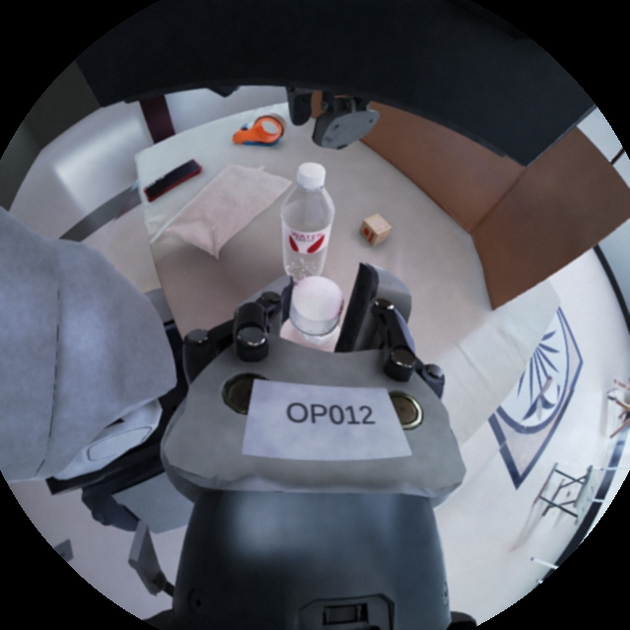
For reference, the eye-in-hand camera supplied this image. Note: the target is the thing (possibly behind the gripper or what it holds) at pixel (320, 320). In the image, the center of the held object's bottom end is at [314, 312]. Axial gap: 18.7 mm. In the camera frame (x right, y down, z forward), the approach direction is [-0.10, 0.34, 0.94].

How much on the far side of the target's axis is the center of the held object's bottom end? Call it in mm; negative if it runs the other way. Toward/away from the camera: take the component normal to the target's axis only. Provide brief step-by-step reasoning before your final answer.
Bottom at [314, 312], target at [320, 320]
Gap along the axis ≈ 18.7 mm
Pushed straight on, it lands at [311, 321]
Its miss has a component of 3.5 px toward the camera
Scale that way ≈ 1.32 px/mm
Offset = 3.5 / 1.32 = 2.7 mm
So: -2.7

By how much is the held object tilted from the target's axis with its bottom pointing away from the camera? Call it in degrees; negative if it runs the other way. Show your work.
If it were straight, the held object would be seen about 21° from end-on
It's seen about 29° from end-on
Its rear end leans 29 - 21 = 8° away from the camera, so its bottom points toward the camera
So: -8

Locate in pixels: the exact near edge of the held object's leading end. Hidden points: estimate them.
[306, 335]

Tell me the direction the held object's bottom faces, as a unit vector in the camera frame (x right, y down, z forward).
[-0.13, 0.46, 0.88]

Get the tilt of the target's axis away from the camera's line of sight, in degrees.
20 degrees

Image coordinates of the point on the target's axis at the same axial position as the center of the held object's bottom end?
[323, 311]

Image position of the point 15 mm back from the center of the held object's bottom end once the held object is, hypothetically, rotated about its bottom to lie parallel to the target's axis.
[316, 304]
